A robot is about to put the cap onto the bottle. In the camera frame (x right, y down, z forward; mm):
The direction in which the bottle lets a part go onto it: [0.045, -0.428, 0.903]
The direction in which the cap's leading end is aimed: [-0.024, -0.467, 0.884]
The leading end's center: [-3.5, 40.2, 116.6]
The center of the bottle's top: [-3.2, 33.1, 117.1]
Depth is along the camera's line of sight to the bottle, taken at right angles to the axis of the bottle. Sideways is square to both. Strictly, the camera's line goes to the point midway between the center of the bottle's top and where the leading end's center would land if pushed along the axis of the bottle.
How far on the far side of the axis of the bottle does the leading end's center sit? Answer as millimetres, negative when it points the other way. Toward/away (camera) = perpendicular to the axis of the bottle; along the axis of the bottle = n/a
6
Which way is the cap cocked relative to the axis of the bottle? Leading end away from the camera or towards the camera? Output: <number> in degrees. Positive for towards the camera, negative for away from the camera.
2
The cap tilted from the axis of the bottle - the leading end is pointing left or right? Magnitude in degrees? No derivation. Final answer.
left, 4°
